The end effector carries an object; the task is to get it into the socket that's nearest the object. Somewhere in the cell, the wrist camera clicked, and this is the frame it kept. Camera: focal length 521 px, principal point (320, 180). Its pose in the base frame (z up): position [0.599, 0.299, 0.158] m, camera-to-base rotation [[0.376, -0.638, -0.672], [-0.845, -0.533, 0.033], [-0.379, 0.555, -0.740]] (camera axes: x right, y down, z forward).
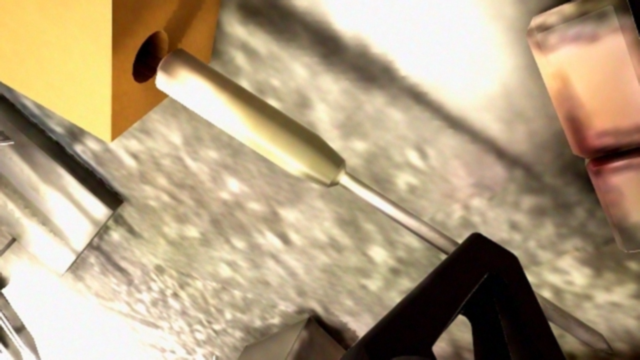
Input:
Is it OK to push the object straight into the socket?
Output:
No. Swing the object's rear end 4 degrees toward the top of the picture, pivoting on its leading end. Shift the object 4 mm nearer to the camera. Then push it straight in.
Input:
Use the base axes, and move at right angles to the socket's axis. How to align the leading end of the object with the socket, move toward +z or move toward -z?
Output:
+z
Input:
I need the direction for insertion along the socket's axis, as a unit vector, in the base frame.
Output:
[-0.07, 1.00, 0.00]
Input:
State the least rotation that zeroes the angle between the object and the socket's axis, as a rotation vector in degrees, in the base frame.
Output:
[2, 0, 3]
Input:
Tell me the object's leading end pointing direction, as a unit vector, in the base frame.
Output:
[-0.02, 1.00, -0.03]
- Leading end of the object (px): (165, 65)
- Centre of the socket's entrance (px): (150, 57)
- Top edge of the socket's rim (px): (164, 31)
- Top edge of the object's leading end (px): (176, 47)
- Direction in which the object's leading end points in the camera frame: [-0.84, -0.54, 0.07]
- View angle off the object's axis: 66 degrees
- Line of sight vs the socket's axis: 64 degrees
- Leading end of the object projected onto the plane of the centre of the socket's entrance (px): (156, 60)
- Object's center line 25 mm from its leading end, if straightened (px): (237, 105)
